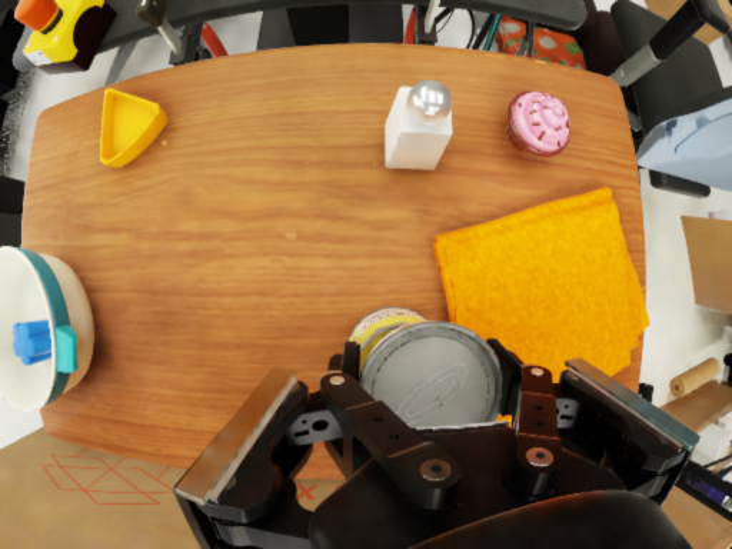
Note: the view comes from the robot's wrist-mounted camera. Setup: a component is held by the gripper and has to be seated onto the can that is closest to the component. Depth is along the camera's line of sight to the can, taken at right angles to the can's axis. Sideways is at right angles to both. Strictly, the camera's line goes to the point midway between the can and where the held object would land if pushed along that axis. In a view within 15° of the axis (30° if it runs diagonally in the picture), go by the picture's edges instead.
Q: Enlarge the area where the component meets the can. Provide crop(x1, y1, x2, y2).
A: crop(320, 280, 540, 500)
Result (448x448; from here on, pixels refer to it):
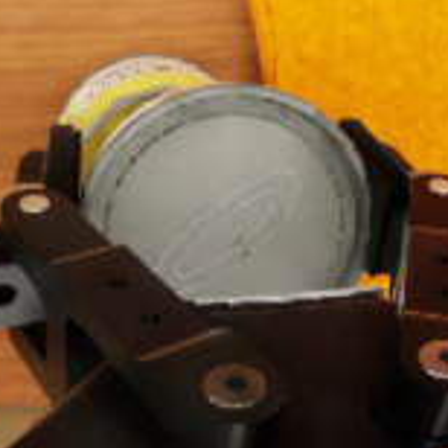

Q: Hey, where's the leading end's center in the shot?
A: [218, 220]

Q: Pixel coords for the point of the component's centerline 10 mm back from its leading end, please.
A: [226, 233]

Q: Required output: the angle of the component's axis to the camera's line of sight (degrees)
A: 19°

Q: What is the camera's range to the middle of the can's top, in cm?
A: 19.6 cm

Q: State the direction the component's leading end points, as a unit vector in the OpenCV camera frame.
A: [-0.01, 0.05, 1.00]

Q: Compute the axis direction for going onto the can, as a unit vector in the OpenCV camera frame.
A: [-0.03, -0.01, 1.00]

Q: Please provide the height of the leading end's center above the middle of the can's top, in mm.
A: 35.3 mm

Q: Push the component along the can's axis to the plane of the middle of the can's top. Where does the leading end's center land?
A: [192, 178]
